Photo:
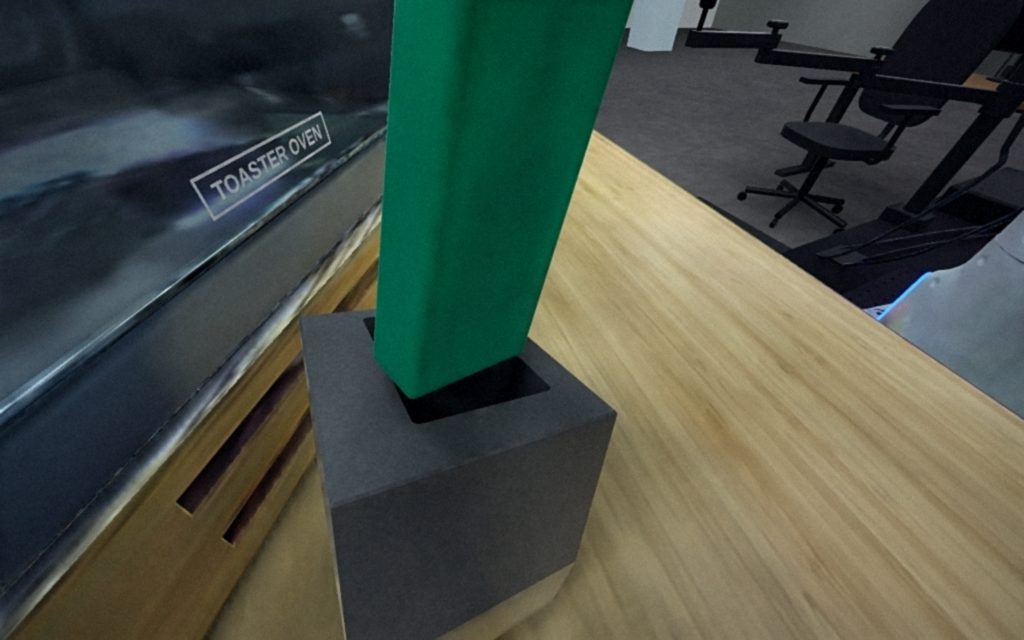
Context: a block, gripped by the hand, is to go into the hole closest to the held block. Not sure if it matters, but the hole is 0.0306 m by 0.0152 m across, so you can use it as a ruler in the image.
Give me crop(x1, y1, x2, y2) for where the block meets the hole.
crop(210, 0, 770, 560)
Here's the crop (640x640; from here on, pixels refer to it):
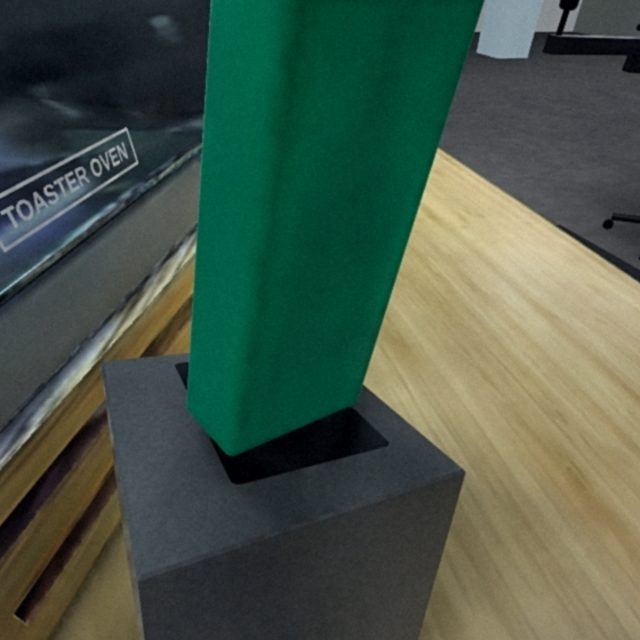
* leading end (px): (278, 407)
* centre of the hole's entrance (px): (301, 439)
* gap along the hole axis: 6 mm
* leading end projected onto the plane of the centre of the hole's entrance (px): (276, 433)
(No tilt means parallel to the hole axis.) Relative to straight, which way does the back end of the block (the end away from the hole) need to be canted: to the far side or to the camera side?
Far side
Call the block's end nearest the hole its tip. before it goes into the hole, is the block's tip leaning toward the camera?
no
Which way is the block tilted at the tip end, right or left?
Left
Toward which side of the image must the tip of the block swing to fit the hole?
Right
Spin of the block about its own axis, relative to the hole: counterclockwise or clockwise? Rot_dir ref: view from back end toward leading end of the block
counterclockwise
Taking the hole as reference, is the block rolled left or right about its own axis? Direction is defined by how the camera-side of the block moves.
right
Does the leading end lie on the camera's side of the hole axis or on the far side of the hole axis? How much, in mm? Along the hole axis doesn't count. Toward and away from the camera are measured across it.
far side, 2 mm
